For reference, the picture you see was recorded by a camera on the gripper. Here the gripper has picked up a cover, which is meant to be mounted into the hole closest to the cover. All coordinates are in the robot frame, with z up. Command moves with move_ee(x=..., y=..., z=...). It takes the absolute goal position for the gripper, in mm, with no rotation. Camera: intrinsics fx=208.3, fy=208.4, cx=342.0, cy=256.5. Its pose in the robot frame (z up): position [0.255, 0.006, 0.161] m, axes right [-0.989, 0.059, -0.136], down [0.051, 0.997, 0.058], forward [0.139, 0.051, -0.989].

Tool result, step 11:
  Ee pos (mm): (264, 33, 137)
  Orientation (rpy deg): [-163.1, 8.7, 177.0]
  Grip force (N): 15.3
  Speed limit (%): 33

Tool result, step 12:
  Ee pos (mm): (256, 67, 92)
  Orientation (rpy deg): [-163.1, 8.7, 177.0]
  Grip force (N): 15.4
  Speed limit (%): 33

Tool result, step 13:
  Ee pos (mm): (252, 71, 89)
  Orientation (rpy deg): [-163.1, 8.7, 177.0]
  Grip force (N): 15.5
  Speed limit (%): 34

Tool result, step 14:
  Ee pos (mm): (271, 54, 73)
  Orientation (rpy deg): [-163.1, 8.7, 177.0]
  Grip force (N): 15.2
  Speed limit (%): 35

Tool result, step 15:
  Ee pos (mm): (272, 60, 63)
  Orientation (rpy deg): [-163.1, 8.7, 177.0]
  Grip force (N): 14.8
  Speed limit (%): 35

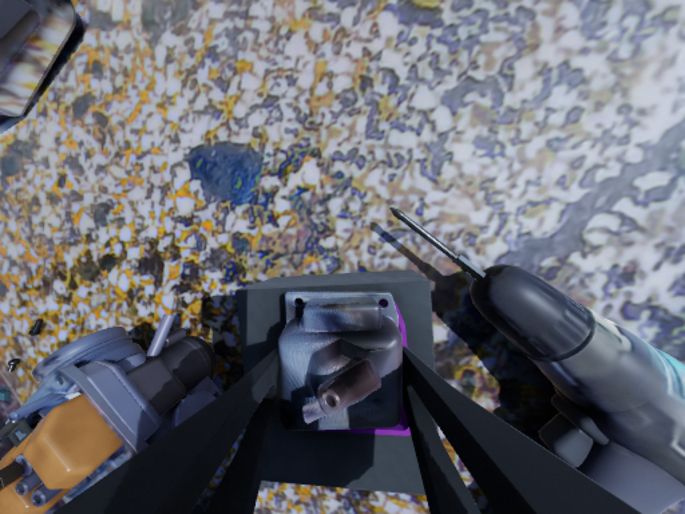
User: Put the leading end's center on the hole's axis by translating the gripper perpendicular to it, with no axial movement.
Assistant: move_ee(x=269, y=72, z=63)
